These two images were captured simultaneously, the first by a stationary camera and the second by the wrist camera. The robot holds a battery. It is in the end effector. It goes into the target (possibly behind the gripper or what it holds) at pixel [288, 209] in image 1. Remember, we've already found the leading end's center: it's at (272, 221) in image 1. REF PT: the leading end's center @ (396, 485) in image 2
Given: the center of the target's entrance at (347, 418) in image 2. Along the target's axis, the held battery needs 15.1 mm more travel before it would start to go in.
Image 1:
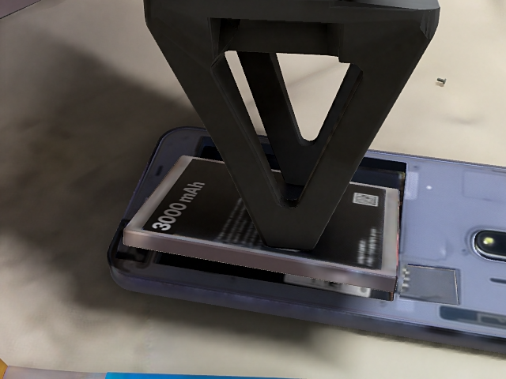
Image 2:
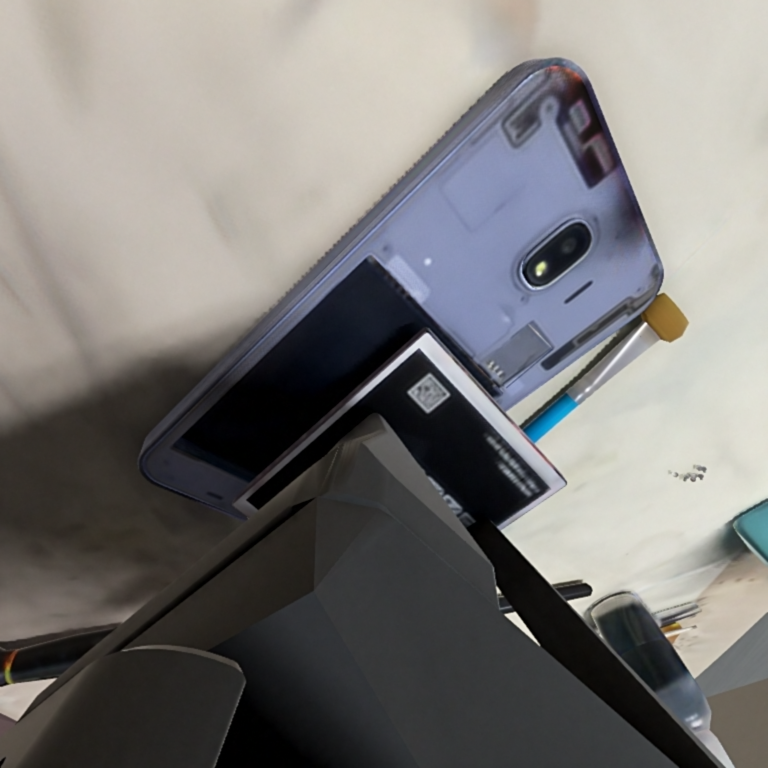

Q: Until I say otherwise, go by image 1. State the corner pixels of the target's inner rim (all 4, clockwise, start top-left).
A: (203, 135), (407, 162), (394, 302), (152, 263)

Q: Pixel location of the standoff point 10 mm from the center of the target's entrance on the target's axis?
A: (288, 189)

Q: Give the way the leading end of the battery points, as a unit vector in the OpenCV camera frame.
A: [-0.09, 0.91, 0.41]

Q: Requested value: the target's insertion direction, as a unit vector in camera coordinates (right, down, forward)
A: [0.01, 0.71, 0.71]

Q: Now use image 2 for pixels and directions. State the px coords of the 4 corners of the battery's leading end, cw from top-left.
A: (235, 494), (426, 324), (563, 475), (373, 606)

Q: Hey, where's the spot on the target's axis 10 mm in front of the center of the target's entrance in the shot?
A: (352, 441)

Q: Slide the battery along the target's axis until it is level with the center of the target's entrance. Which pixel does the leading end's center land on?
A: (385, 449)

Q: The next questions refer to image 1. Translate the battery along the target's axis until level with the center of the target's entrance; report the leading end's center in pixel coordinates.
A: (272, 251)

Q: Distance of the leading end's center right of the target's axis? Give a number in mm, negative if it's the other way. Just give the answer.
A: -5.1

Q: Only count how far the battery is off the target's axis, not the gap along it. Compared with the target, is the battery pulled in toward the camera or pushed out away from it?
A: Pulled in

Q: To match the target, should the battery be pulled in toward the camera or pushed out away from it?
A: Pushed out

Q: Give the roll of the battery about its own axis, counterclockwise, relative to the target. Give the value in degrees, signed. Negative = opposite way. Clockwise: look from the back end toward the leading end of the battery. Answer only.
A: 1

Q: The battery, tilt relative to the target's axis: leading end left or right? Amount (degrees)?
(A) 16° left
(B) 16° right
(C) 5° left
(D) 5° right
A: C

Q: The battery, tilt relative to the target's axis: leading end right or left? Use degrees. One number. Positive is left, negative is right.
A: 5

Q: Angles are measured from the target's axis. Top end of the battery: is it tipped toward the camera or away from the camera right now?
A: away

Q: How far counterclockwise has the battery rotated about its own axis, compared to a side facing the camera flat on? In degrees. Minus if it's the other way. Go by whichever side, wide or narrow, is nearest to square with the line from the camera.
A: -6

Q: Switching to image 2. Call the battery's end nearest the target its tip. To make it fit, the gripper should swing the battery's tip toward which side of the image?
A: Left
